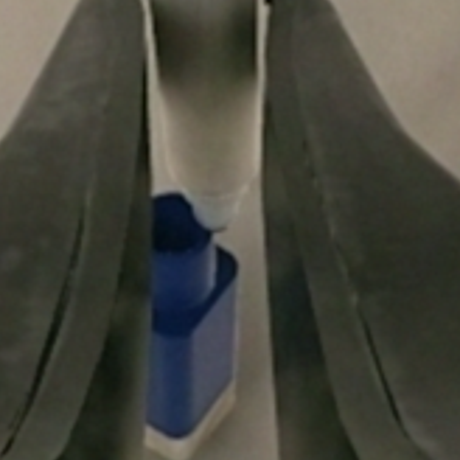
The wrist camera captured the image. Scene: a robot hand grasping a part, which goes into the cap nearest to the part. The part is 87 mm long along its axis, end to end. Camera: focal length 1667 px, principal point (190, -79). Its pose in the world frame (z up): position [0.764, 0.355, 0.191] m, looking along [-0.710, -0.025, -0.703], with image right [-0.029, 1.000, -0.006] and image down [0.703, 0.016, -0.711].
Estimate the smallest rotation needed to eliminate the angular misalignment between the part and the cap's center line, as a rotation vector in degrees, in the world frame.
[-2, -10, 0]
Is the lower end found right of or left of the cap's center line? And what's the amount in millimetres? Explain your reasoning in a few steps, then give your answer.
Lower end at (217, 223), cap at (172, 224)
Gap along the axis ≈ 0.7 mm
Pushed straight in, it lands at (217, 226)
Its miss has a component of 44.4 px right
Scale that way ≈ 9.33 px/mm
Offset = 44.4 / 9.33 = 4.8 mm
So: right, 4.8 mm
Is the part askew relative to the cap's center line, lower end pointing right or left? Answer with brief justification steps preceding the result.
Lower end at (217, 223)
30 mm back along its center line: (208, 84)
If it were straight, that would be at (218, 37)
The difference has a component of 11.0 px left
At about 10.73 px/mm, that's 11.0 / 10.73 = 1.0 mm
Its upper end leans asin(1.0 / 30) = 2° that way, so its lower end points right
So: right
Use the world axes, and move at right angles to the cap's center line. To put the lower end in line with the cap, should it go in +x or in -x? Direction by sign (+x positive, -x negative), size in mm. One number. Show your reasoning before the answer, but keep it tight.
Move right ≈ -4.8 mm, along [-0.03, 1.00, 0.00]
Move away from the camera ≈ 0.4 mm, along [-1.00, -0.03, 0.00]
x: -4.8 × -0.03 + 0.4 × -1.0 = -0.3 mm
So: -0.3
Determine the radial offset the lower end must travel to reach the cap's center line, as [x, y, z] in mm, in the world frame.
[-0.2, -4.8, 0.0]
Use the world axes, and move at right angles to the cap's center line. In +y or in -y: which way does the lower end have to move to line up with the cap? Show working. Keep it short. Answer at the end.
Move right ≈ -4.8 mm, along [-0.03, 1.00, 0.00]
Move away from the camera ≈ 0.4 mm, along [-1.00, -0.03, 0.00]
y: -4.8 × 1.0 + 0.4 × -0.03 = -4.8 mm
So: -y
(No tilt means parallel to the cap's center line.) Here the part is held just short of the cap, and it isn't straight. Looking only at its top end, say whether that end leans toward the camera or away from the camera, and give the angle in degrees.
Toward the camera, 10°
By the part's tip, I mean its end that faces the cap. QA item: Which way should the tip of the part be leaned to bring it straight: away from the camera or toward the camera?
The tip should be leaned 10° toward the camera.
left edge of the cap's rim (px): (137, 224)
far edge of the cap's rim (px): (172, 195)
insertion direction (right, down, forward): [0.01, 0.71, 0.70]
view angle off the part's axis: 25°
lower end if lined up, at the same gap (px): (172, 220)
